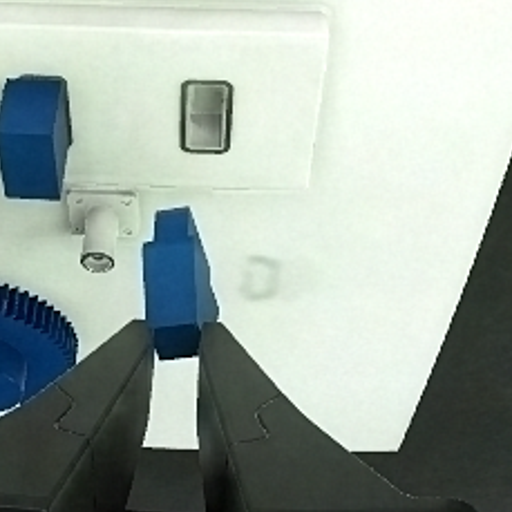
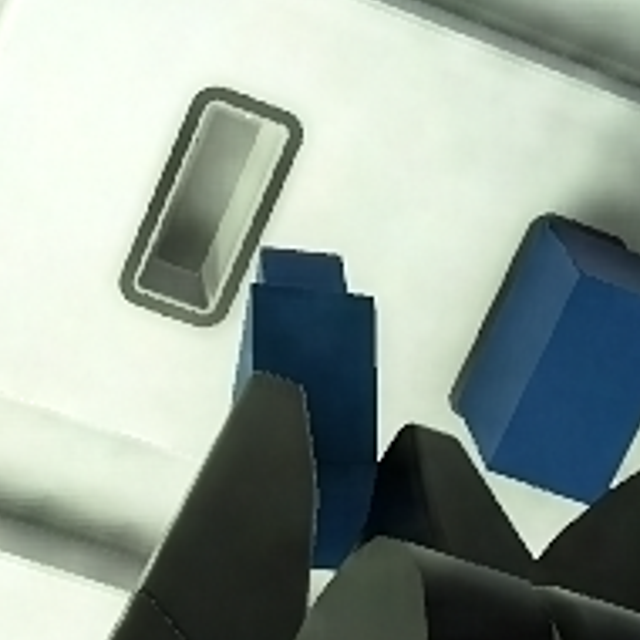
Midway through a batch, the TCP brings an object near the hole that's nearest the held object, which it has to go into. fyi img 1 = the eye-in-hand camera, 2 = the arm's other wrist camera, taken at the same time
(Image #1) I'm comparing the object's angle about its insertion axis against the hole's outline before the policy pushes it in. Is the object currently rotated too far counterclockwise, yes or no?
Yes.
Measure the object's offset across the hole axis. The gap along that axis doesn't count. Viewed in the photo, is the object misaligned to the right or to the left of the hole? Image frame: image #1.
Left
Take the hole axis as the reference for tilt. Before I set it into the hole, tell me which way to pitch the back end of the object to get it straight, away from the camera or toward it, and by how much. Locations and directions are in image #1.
Away from the camera by 8°
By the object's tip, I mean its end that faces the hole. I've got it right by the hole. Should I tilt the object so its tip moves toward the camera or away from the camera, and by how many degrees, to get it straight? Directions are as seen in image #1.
Tip toward the camera, 8°
